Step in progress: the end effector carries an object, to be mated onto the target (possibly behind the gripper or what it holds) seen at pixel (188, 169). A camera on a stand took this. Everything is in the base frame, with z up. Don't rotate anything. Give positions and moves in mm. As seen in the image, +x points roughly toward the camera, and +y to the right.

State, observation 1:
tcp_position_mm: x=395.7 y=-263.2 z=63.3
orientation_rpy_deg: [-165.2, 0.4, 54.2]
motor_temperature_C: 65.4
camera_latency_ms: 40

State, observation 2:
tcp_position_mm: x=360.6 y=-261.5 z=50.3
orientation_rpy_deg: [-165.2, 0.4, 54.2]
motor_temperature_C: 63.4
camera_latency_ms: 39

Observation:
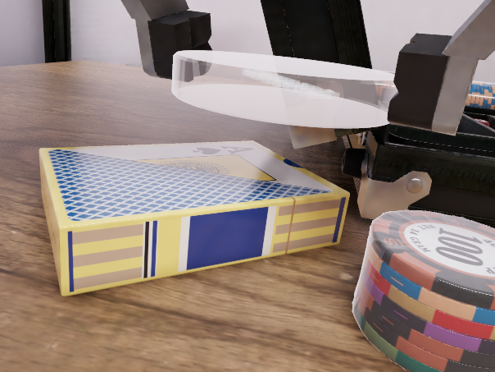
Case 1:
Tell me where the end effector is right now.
x=360.6 y=-261.5 z=50.3

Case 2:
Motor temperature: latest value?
63.4 C

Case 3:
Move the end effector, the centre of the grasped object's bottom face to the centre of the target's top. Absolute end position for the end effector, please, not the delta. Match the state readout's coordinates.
x=337.5 y=-285.6 z=20.7

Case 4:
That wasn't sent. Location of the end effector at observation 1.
x=395.7 y=-263.2 z=63.3

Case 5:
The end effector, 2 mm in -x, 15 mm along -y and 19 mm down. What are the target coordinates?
x=358.6 y=-276.5 z=31.3
